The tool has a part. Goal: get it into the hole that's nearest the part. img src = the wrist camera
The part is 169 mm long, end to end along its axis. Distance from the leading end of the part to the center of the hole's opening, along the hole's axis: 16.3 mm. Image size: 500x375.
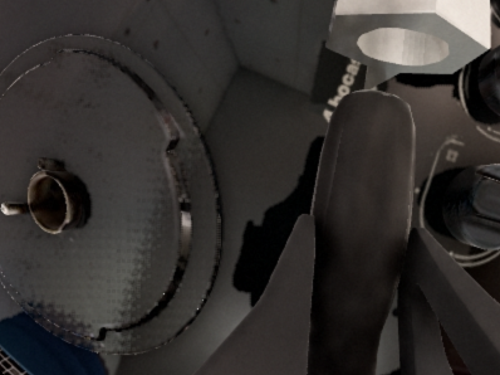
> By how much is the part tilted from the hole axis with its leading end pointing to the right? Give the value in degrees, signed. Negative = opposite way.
-1
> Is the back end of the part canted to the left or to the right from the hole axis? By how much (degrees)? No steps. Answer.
1° right
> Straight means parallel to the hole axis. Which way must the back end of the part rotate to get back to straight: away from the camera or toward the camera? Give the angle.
Away from the camera, 6°
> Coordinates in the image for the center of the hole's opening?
[403, 49]
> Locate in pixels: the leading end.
[375, 97]
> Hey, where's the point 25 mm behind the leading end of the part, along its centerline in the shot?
[365, 182]
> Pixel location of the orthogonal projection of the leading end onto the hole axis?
[397, 100]
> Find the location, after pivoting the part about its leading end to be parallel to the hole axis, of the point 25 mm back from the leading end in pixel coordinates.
[363, 182]
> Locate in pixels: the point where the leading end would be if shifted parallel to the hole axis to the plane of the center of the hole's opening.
[382, 46]
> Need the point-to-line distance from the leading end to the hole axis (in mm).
6.3
